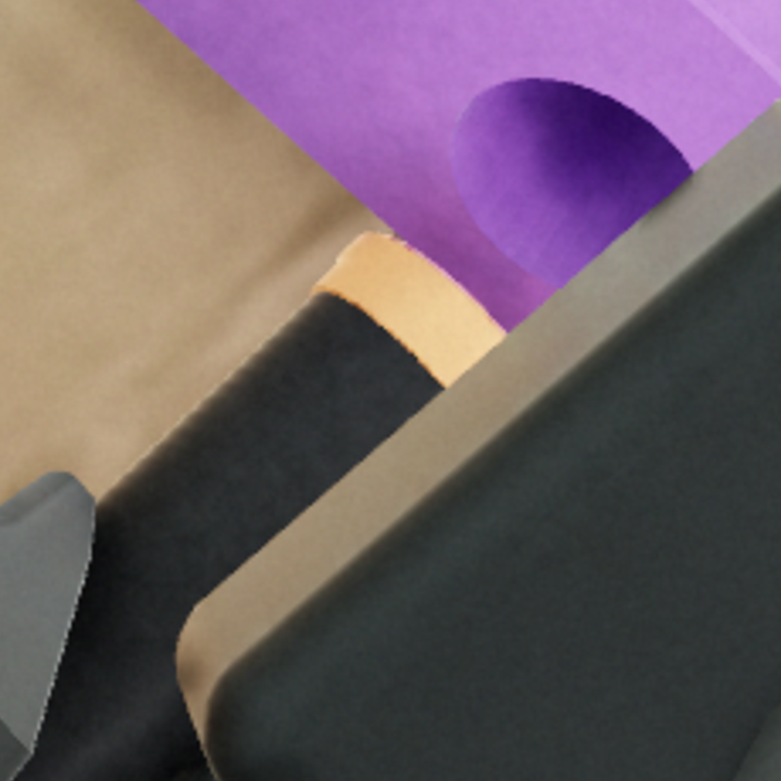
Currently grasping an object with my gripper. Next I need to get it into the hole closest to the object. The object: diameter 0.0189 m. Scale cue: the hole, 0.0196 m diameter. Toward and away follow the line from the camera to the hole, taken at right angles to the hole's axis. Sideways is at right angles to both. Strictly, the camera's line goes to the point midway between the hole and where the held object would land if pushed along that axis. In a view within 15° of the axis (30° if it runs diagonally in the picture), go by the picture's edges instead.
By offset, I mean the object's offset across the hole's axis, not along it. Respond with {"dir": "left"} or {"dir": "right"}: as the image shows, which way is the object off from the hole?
{"dir": "left"}
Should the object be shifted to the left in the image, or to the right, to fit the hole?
It should be shifted to the right.
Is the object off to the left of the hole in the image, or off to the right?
It's off to the left.
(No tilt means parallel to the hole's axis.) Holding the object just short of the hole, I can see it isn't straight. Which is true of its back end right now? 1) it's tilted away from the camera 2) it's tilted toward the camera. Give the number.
1
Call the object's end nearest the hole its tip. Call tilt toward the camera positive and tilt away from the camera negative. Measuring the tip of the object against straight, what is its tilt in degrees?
+25.8°
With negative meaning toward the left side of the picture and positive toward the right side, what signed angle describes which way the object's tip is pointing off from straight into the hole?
+12.5°
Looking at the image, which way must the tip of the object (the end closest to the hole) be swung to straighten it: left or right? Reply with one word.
left
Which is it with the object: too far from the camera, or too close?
Too far from the camera, 12.4 mm.
